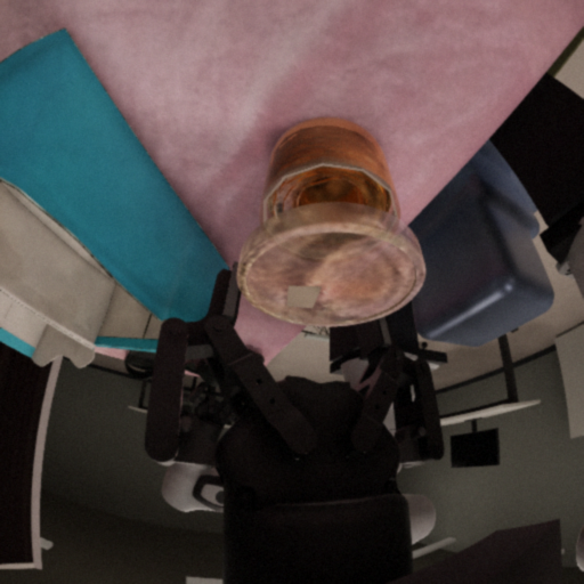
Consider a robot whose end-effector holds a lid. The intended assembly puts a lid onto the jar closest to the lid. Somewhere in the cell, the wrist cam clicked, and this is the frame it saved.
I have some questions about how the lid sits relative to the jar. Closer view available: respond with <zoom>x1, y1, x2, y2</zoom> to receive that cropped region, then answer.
<zoom>160, 90, 440, 370</zoom>
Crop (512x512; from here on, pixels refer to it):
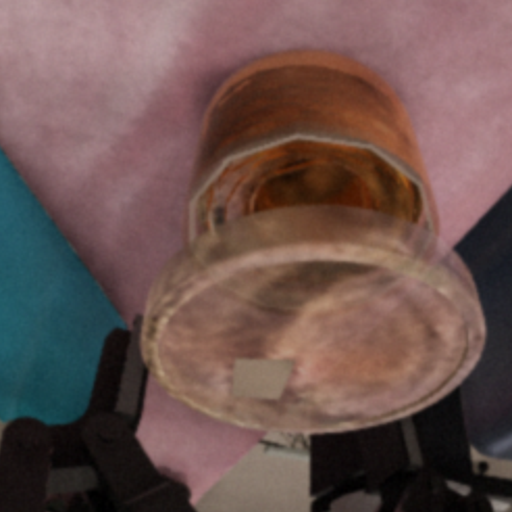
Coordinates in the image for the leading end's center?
[312, 330]
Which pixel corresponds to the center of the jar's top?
[310, 238]
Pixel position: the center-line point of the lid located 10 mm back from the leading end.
[314, 362]
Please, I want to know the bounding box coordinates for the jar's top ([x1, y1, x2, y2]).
[188, 136, 431, 310]
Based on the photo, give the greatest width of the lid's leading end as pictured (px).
331
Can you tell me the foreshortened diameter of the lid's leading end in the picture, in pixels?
199
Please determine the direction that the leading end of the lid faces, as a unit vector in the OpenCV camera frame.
[0.04, -0.86, 0.50]
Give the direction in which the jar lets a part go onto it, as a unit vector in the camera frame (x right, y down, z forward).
[0.06, -0.86, 0.50]
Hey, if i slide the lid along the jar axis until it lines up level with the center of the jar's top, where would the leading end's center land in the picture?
[309, 222]
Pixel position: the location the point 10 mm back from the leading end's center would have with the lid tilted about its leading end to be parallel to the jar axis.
[313, 362]
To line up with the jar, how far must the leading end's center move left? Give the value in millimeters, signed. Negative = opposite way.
-0.2
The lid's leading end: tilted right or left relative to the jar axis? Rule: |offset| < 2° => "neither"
neither
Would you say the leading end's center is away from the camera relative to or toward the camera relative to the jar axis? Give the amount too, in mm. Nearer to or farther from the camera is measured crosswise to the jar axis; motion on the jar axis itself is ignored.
6.8 mm toward
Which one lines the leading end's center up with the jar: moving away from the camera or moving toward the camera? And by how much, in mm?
6.8 mm away
